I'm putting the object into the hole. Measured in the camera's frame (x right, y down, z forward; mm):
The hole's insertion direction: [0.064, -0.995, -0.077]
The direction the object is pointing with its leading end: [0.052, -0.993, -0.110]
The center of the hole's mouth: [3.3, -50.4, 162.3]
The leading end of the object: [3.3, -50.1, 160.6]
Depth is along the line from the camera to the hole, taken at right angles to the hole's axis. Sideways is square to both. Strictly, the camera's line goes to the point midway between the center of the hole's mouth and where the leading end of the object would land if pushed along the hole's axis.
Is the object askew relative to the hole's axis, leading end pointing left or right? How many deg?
Left, 1 degree

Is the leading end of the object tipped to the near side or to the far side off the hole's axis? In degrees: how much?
Near side, 2 degrees

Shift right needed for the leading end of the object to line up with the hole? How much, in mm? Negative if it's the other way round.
0.0

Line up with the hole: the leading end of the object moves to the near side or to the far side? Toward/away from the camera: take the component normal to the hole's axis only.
Far side
